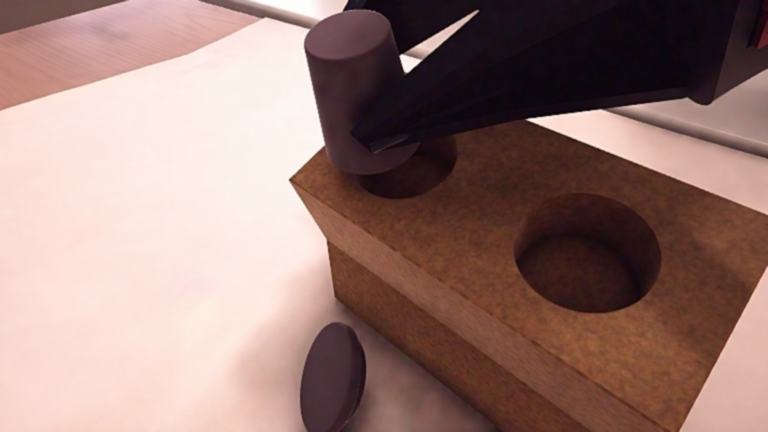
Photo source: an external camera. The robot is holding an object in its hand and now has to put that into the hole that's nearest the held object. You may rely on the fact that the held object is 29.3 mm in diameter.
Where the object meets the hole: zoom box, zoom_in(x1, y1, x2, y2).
zoom_in(180, 0, 470, 290)
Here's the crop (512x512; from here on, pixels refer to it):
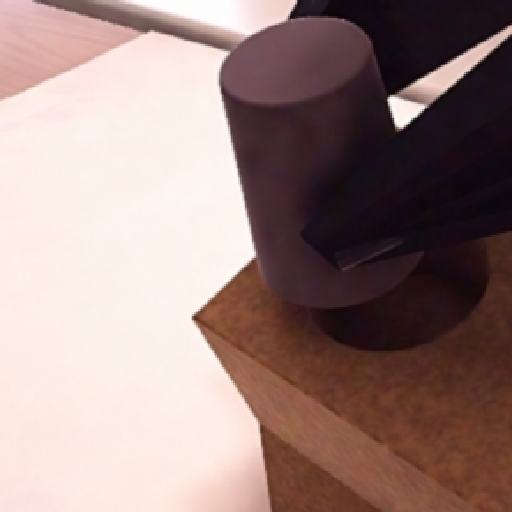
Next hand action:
Swing the object's back end 3.6 deg left and 2.3 deg closer to the camera, pivoting on its leading end. Move the object 7 mm right and 3 mm closer to the camera. Then guide it straight in.
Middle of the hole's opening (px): [394, 273]
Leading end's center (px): [340, 243]
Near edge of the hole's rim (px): [419, 345]
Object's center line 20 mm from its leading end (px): [316, 147]
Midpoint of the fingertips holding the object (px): [284, 201]
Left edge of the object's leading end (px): [257, 266]
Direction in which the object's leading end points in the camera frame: [0.17, 0.59, 0.79]
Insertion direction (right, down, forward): [0.22, 0.54, 0.81]
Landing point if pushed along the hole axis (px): [351, 273]
